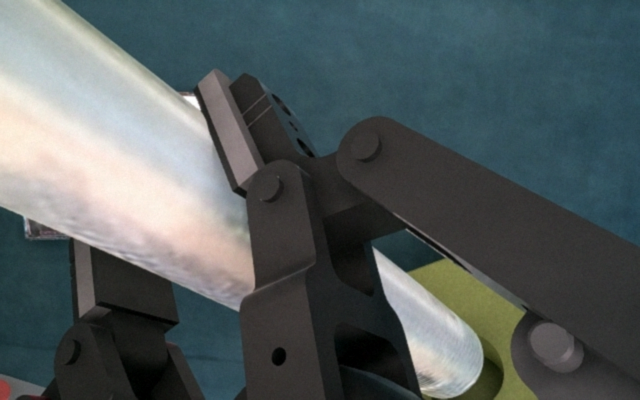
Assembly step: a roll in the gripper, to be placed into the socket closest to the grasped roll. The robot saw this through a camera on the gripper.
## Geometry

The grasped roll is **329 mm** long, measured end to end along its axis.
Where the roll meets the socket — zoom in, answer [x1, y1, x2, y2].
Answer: [340, 200, 540, 400]
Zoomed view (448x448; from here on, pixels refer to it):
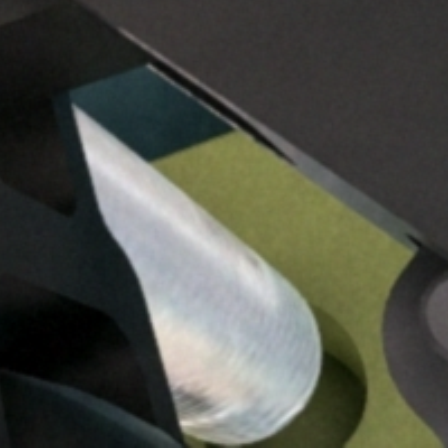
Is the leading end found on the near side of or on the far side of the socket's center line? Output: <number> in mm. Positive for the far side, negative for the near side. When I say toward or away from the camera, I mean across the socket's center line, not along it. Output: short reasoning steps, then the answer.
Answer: Leading end at (236, 354), socket at (269, 381)
Gap along the axis ≈ 13.5 mm
Pushed straight in, it lands at (247, 378)
Its miss has a component of 9.6 px to the far side
Scale that way ≈ 4.9 px/mm
Offset = 9.6 / 4.9 = 2.0 mm
=> 2.0
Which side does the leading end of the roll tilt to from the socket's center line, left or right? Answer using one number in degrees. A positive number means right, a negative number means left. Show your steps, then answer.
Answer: Leading end at (236, 354)
20 mm back along its center line: (194, 328)
If it were straight, that would be at (218, 314)
The difference has a component of 28.3 px left
At about 5.42 px/mm, that's 28.3 / 5.42 = 5.2 mm
Its back end leans asin(5.2 / 20) = 15° that way, so its leading end points right
=> 15
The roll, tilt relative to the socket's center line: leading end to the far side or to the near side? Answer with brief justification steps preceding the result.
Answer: Leading end at (236, 354)
20 mm back along its center line: (194, 328)
If it were straight, that would be at (218, 314)
The difference has a component of 2.7 px to the near side
At about 5.2 px/mm, that's 2.7 / 5.2 = 0.5 mm
Its back end leans asin(0.5 / 20) = 1° that way, so its leading end points to the far side
=> far side
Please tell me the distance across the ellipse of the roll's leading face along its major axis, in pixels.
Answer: 177 px
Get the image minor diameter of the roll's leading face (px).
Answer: 165 px
